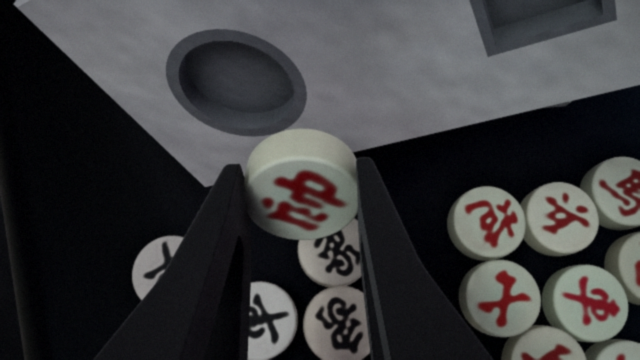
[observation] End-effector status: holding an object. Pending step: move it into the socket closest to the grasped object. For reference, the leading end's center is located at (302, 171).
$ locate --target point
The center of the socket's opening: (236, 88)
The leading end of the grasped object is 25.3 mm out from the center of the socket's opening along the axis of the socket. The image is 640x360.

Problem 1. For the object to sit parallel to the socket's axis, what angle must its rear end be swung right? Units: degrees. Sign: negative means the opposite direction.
-5

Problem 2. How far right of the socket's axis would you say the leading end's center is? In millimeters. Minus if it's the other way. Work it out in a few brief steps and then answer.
Leading end at (302, 171), socket at (236, 88)
Gap along the axis ≈ 25.3 mm
Pushed straight in, it lands at (316, 96)
Its miss has a component of 79.6 px right
Scale that way ≈ 3.79 px/mm
Offset = 79.6 / 3.79 = 21.0 mm
So: 21.0

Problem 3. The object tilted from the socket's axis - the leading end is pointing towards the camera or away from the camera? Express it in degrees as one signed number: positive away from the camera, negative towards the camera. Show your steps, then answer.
Leading end at (302, 171)
10 mm back along its center line: (302, 201)
If it were straight, that would be at (296, 206)
The difference has a component of 5.0 px towards the camera
At about 2.55 px/mm, that's 5.0 / 2.55 = 2.0 mm
Its rear end leans asin(2.0 / 10) = 12° that way, so its leading end points away from the camera
So: 12

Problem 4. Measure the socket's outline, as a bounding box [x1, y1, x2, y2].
[178, 40, 294, 128]

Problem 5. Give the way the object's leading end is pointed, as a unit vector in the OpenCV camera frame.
[-0.01, -0.68, 0.73]

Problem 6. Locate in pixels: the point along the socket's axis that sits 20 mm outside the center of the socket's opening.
(218, 144)
